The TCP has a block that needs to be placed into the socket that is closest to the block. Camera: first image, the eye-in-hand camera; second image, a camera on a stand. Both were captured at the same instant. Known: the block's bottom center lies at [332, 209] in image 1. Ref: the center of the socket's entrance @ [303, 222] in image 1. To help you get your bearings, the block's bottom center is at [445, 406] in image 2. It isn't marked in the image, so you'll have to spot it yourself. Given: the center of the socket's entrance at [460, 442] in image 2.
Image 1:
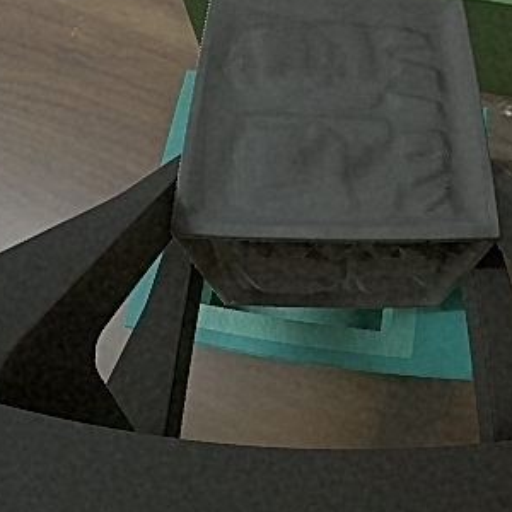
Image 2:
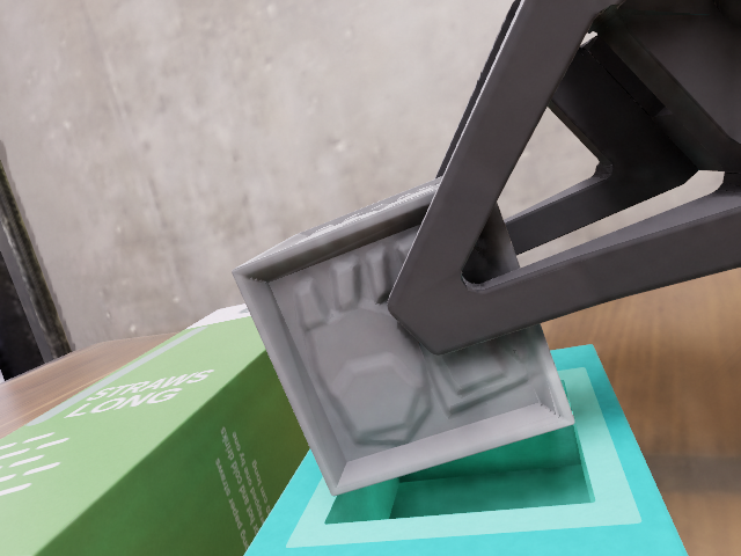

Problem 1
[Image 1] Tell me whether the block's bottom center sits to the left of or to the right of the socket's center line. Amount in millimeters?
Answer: 7.8 mm right

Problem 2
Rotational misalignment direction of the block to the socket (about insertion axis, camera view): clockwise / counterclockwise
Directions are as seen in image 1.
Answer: counterclockwise

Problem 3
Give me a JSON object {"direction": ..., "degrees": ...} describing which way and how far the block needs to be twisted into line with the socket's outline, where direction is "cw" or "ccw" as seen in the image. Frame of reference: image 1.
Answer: {"direction": "cw", "degrees": 7}

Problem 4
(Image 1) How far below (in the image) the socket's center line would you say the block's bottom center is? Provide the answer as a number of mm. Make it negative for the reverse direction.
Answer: -1.9

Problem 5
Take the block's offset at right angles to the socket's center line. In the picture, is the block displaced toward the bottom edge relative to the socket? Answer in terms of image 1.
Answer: No

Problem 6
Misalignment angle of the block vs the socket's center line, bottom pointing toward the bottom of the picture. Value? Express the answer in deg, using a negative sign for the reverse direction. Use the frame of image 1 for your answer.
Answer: 7

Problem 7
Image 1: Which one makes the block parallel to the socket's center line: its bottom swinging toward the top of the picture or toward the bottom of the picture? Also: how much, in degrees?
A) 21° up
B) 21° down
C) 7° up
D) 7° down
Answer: C
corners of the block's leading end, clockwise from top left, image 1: [240, 122], [424, 124], [438, 307], [223, 305]
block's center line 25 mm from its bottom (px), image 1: [333, 167]
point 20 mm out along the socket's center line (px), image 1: [300, 202]
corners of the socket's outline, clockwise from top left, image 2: [378, 405], [563, 379], [596, 502], [323, 524]
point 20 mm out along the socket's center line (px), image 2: [441, 366]
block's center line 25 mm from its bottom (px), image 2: [410, 317]
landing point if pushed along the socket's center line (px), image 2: [450, 428]
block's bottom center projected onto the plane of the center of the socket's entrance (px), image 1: [331, 215]

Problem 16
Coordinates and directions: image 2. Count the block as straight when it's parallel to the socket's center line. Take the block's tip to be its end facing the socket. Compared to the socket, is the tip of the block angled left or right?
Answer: Right.

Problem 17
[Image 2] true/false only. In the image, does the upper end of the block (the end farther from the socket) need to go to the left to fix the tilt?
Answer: false

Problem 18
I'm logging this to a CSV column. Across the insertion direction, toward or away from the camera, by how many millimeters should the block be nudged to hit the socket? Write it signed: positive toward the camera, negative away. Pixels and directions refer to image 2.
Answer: 7.9

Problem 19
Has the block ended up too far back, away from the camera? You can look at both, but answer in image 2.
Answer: Yes
